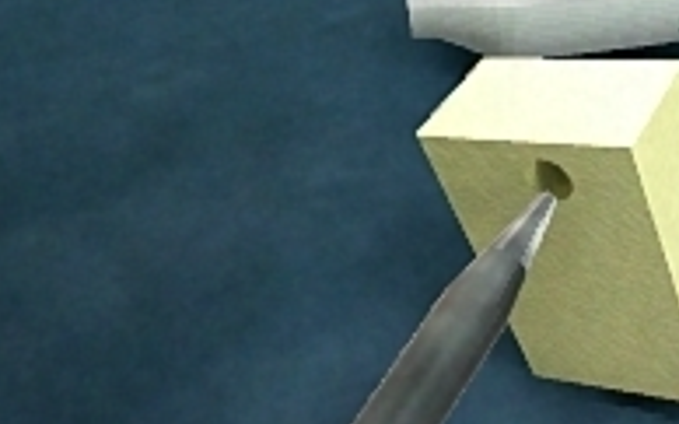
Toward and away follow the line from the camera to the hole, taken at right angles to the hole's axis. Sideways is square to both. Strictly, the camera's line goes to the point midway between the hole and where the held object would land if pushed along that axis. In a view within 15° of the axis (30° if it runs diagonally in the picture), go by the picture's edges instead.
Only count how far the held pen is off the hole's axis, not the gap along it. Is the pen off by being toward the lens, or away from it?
Toward the lens, 3.6 mm.
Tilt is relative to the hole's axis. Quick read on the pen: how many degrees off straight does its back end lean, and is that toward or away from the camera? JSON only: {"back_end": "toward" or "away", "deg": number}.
{"back_end": "away", "deg": 7}
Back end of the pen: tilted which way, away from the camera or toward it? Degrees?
Away from the camera, 7°
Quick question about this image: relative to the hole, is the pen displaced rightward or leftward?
It's displaced rightward.
